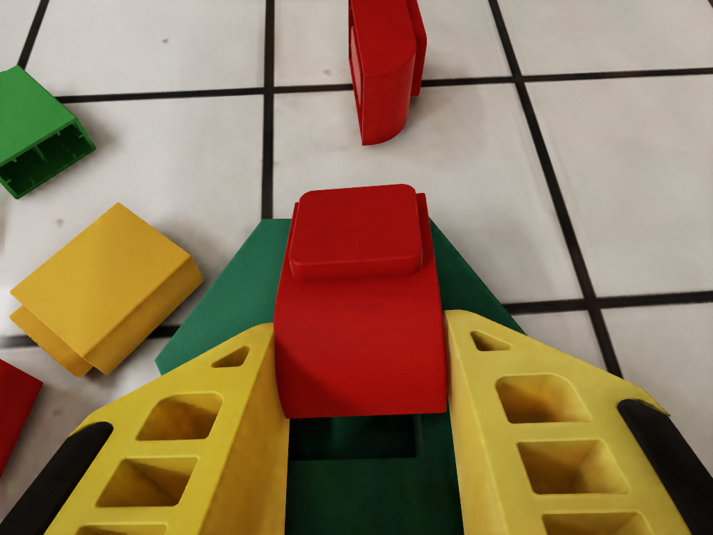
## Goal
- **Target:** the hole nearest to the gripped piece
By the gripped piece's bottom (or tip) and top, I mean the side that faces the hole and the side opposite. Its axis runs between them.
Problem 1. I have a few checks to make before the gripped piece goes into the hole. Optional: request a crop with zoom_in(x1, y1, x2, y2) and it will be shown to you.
zoom_in(140, 120, 540, 520)
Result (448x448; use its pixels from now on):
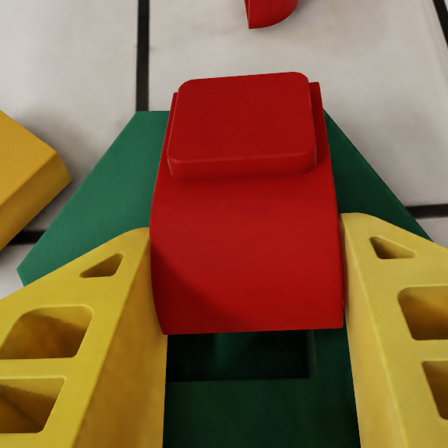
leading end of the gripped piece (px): (252, 229)
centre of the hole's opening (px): (233, 263)
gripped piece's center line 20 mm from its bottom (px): (242, 156)
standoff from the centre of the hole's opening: 11.3 mm
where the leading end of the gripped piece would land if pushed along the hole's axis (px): (251, 249)
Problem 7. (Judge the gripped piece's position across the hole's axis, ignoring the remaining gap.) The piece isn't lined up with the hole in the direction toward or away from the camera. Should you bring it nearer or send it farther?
Nearer
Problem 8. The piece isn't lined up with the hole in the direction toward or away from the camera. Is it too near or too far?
Too far
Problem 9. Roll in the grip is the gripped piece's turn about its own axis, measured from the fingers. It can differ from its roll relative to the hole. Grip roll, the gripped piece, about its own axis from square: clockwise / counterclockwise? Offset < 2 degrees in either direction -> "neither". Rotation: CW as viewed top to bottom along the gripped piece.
neither
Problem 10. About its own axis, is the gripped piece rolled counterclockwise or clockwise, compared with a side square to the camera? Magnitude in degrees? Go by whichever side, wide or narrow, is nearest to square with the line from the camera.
clockwise, 6 degrees
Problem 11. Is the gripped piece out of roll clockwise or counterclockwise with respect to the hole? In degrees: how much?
clockwise, 2 degrees
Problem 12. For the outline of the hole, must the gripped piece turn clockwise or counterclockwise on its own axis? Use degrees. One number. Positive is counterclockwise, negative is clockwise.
+2
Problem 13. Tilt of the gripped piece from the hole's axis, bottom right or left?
right
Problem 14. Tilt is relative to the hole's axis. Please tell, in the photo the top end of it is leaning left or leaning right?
left
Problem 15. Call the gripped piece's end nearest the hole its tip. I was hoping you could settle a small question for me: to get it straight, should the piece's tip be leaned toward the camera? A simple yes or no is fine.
No
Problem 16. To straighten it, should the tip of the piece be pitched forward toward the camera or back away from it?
The tip should be pitched back away from the camera.
